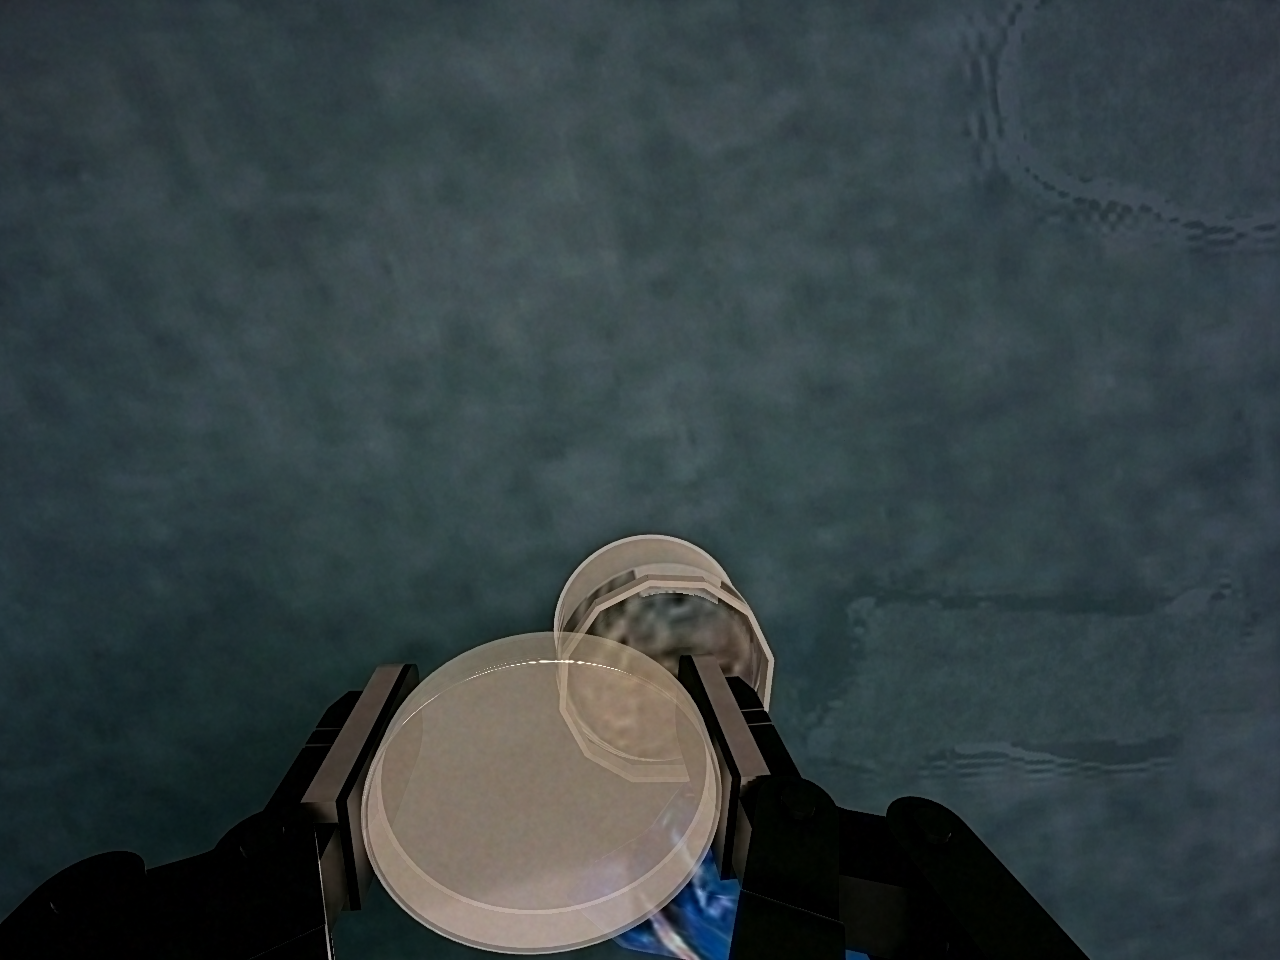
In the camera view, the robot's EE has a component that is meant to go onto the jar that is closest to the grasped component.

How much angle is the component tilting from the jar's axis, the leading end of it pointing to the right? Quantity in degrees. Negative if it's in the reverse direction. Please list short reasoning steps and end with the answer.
Leading end at (549, 782)
10 mm back along its center line: (547, 828)
If it were straight, that would be at (547, 823)
The difference has a component of 0.9 px to the left
At about 6.39 px/mm, that's 0.9 / 6.39 = 0.1 mm
Its rear end leans asin(0.1 / 10) = 1° that way, so its leading end points to the right
Final answer: +1
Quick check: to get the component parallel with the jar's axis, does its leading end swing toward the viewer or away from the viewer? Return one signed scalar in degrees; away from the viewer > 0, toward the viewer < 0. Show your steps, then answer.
Leading end at (549, 782)
10 mm back along its center line: (547, 828)
If it were straight, that would be at (547, 823)
The difference has a component of 5.4 px away from the viewer
At about 5.6 px/mm, that's 5.4 / 5.6 = 1.0 mm
Its rear end leans asin(1.0 / 10) = 6° that way, so its leading end points toward the viewer
Final answer: +6
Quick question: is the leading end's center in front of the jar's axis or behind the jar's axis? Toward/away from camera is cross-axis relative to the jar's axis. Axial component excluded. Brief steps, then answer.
Leading end at (549, 782), jar at (668, 684)
Gap along the axis ≈ 33.1 mm
Pushed straight on, it lands at (553, 688)
Its miss has a component of 16.7 px toward the viewer
Scale that way ≈ 3.97 px/mm
Offset = 16.7 / 3.97 = 4.2 mm
Final answer: in front
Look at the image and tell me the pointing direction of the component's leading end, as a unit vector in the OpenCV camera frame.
[-0.12, -0.24, 0.96]
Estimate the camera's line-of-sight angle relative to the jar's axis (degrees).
29
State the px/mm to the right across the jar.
4.2
